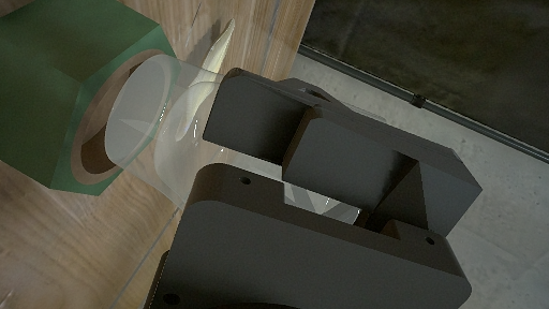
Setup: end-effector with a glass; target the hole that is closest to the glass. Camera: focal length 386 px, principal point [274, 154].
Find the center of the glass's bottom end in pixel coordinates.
[140, 108]

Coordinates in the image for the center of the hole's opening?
[127, 118]

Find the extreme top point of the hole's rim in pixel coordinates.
[160, 64]

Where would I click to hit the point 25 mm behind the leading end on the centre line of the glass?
[186, 130]

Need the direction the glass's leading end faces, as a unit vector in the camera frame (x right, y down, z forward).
[-0.90, -0.43, 0.05]

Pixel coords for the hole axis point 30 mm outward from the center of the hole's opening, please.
[180, 148]

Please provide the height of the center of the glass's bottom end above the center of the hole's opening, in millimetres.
3

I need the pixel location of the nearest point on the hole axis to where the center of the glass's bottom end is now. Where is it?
[133, 121]

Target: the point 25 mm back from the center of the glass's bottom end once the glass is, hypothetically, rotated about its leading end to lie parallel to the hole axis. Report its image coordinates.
[185, 133]

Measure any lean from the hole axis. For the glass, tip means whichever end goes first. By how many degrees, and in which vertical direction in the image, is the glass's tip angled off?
4° down

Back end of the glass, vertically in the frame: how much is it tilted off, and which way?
4°, up
